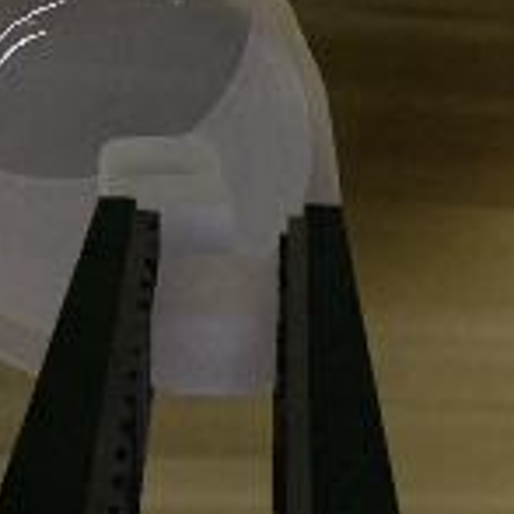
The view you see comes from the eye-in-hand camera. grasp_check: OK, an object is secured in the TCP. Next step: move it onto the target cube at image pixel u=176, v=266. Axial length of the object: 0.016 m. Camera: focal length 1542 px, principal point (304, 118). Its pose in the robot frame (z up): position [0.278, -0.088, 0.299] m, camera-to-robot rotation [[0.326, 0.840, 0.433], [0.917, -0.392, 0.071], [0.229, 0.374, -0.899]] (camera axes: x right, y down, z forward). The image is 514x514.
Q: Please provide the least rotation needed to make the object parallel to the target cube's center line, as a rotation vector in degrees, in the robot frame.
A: [-12, 3, 0]
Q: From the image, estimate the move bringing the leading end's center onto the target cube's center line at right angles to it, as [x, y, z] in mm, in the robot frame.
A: [-3.9, -3.8, 0.0]
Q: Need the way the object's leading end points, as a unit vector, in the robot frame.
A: [0.05, 0.21, -0.98]
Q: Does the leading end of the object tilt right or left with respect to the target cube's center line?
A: Right
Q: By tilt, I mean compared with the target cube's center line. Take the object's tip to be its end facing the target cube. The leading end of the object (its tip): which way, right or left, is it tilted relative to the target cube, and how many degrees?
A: Right, 12.5°
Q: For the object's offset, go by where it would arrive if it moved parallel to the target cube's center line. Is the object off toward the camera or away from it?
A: away
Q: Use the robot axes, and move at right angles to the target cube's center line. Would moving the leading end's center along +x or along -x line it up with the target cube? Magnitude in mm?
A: -x, 3.9 mm
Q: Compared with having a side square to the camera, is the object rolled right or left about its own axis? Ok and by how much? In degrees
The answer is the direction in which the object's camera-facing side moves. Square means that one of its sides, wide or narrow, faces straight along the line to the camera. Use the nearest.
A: Left, 2.2 degrees
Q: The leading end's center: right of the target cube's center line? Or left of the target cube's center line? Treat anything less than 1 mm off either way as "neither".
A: Right
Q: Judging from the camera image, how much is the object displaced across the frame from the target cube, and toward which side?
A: 4.1 mm toward the right
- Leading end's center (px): (218, 290)
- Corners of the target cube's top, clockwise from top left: (119, 217), (234, 210), (230, 313), (118, 321)
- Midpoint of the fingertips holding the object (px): (217, 292)
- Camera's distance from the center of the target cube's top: 20.3 cm
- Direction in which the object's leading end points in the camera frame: [-0.01, -0.41, 0.91]
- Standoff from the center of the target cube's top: 3.4 mm
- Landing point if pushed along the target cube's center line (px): (213, 278)
